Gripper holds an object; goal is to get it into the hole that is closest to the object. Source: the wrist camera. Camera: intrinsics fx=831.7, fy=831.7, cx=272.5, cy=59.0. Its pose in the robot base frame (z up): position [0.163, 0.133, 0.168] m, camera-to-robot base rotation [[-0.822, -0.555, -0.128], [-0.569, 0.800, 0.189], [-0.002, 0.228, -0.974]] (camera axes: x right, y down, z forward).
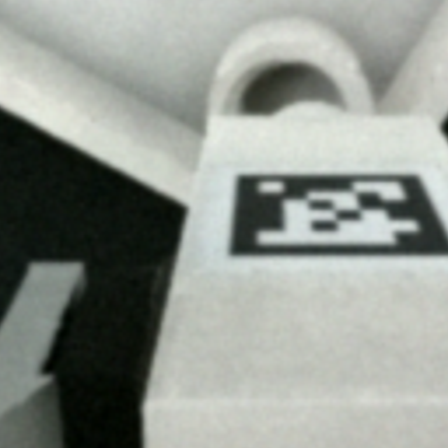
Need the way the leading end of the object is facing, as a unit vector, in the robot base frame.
[0.00, 0.01, -1.00]

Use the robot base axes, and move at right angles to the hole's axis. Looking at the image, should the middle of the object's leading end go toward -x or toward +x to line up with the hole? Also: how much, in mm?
+x, 4 mm

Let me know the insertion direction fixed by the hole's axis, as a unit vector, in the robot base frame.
[0.00, 0.00, -1.00]

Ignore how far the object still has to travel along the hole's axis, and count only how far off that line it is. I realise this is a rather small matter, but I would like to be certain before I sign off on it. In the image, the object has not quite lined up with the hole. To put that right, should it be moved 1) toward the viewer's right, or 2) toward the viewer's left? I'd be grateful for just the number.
2

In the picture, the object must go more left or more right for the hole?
More left

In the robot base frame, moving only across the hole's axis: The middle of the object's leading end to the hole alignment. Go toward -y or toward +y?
+y

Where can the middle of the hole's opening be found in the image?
(286,118)

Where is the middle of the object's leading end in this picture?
(310,157)

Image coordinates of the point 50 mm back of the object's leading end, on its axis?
(334,311)

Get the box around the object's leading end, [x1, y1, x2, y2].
[250, 99, 369, 212]

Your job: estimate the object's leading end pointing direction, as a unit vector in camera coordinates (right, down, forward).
[-0.01, -0.22, 0.98]

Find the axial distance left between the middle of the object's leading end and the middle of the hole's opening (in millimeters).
19 mm

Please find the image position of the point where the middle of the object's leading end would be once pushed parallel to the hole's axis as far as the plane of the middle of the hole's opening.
(306,123)
